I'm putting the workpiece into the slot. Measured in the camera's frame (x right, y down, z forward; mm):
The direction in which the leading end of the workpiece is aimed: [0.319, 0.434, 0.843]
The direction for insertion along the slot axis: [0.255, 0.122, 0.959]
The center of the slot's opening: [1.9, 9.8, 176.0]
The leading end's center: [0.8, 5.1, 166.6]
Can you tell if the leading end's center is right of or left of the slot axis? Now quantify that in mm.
right, 1.5 mm

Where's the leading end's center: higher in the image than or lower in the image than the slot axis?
higher

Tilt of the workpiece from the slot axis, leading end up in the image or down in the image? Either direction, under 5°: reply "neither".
down

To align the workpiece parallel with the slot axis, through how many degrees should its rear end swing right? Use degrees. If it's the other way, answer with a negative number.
4.7
